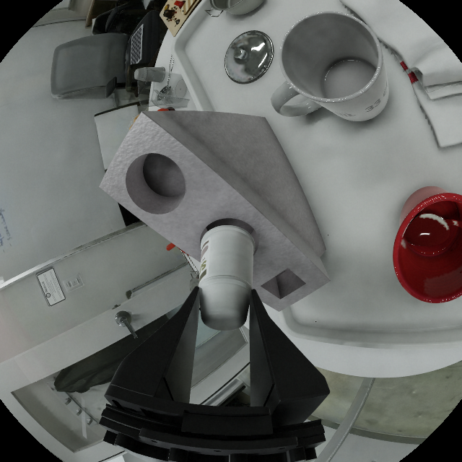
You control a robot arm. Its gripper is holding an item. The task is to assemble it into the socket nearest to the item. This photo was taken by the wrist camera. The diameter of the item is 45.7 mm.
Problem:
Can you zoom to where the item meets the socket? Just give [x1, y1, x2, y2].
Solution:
[140, 200, 320, 380]
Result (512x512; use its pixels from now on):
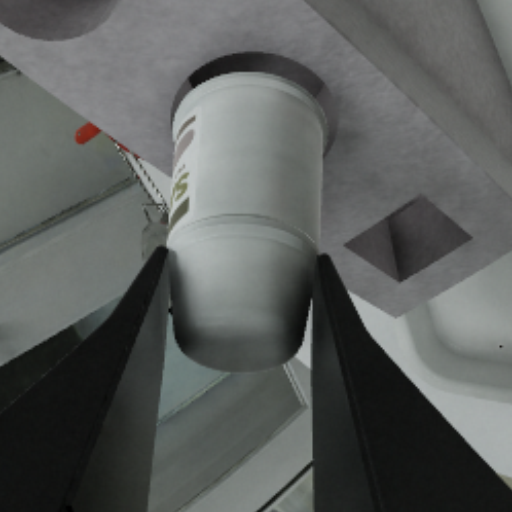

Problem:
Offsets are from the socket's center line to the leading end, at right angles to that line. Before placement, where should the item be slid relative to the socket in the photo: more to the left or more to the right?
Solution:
It should be slid more to the right.

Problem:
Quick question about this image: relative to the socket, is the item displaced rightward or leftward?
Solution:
It's displaced leftward.

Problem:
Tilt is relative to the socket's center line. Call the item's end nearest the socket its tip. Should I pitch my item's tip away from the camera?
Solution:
Yes.

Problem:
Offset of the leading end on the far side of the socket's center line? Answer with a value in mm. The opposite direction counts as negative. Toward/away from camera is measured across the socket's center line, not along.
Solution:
0.1
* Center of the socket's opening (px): [254, 125]
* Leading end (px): [250, 132]
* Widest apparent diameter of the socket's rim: 168 px
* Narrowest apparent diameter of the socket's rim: 134 px
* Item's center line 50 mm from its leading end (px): [243, 276]
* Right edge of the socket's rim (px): [337, 128]
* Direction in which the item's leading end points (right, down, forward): [0.02, -0.63, 0.78]
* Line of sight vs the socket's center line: 37°
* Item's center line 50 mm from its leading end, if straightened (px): [244, 264]
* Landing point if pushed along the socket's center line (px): [250, 125]
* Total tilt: 6°
